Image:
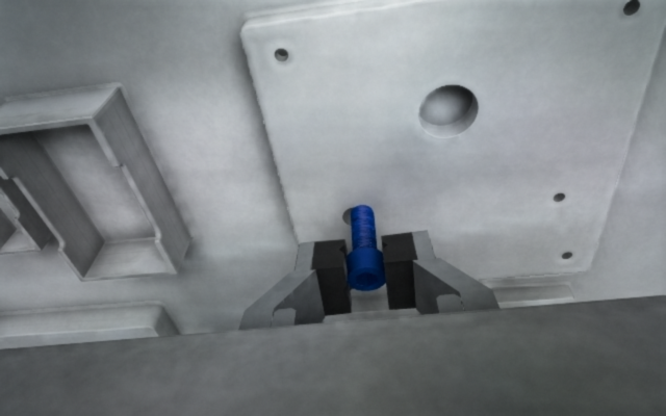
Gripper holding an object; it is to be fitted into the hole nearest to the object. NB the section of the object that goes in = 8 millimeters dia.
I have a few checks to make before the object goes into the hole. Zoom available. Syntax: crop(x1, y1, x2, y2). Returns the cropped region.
crop(310, 170, 430, 290)
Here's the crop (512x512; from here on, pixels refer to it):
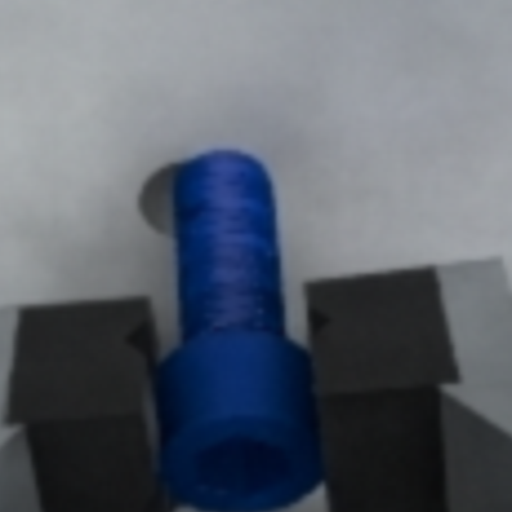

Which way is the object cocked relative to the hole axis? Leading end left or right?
left

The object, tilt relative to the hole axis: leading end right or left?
left

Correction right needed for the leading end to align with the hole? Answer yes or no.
no

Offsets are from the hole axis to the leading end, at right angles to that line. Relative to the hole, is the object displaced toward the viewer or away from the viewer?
Toward the viewer

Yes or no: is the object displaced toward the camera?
Yes

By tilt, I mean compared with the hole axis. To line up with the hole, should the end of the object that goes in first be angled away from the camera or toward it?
away

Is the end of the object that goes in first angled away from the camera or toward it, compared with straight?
toward
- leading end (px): [222, 184]
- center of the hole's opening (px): [193, 203]
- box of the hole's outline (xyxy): [140, 162, 246, 242]
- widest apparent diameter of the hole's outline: 106 px
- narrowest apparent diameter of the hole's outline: 79 px
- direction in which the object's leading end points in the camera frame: [-0.01, -0.71, 0.70]
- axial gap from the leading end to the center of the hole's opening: 2.3 mm
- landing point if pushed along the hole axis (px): [222, 166]
